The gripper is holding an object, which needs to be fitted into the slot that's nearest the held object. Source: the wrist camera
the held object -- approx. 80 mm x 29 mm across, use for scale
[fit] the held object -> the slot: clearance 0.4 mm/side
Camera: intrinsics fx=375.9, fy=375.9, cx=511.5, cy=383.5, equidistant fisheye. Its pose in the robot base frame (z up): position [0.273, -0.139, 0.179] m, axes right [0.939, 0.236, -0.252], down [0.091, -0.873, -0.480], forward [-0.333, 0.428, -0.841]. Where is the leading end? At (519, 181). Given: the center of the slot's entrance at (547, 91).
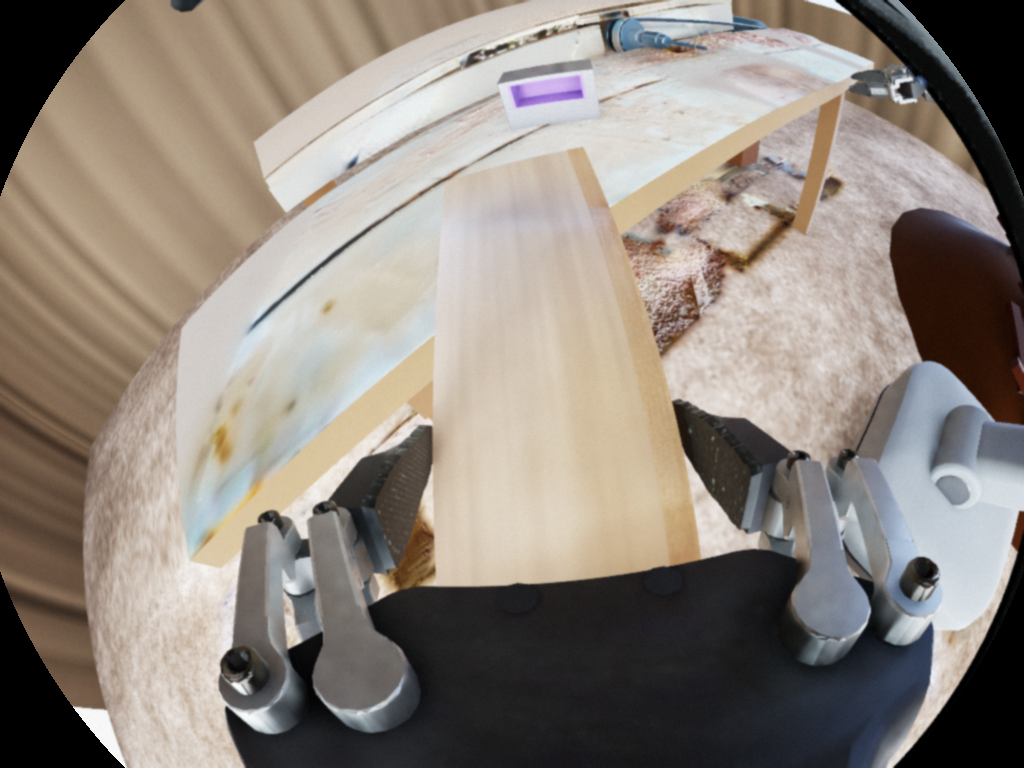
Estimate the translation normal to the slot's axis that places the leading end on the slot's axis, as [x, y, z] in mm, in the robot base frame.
[0.7, 0.1, -25.6]
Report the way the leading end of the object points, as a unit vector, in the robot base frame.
[-0.29, 0.95, 0.09]
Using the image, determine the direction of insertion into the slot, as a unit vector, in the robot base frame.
[-0.13, 0.99, 0.00]
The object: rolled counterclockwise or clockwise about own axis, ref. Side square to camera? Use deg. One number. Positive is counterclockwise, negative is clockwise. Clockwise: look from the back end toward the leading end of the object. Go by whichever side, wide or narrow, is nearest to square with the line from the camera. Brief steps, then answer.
Across its leading end, its midline runs from (454, 199) to (586, 167)
Square to the camera, that would run from (451, 193) to (587, 174)
So it's rolled about 7° counterclockwise
Answer: 7
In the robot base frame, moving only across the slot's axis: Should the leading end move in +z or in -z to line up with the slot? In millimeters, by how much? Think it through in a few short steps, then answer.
Move right ≈ 9.7 mm, along [0.93, 0.12, -0.35]
Move away from the camera ≈ 23.7 mm, along [-0.35, -0.05, -0.94]
z: 9.7 × -0.35 + 23.7 × -0.94 = -25.7 mm
Answer: -z, 25.7 mm
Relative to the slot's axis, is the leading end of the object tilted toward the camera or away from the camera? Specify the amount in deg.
toward, 1°
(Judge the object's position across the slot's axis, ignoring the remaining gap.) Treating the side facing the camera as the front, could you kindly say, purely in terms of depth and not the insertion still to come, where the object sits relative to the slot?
In front of it
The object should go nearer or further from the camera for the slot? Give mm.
Further, 23.7 mm.
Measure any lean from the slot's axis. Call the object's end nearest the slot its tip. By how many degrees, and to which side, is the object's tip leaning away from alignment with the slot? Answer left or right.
11 degrees, left
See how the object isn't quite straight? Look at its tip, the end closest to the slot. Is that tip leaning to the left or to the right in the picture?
Left
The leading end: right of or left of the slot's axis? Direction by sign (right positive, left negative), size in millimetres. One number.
-9.7
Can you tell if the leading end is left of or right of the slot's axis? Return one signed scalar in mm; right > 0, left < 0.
-9.7
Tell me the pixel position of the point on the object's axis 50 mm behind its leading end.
(527, 236)
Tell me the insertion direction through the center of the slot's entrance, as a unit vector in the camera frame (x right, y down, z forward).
[0.11, -0.88, 0.47]
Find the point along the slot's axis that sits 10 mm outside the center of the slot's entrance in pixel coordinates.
(546, 93)
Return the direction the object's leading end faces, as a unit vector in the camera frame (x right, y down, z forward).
[-0.07, -0.90, 0.43]
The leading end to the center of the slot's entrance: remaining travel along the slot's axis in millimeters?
Can't tell exactly from this far: roughly 253 to 302 mm. A closer look would settle it.
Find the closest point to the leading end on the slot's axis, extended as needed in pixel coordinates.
(530, 215)
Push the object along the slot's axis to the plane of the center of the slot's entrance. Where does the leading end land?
(541, 72)
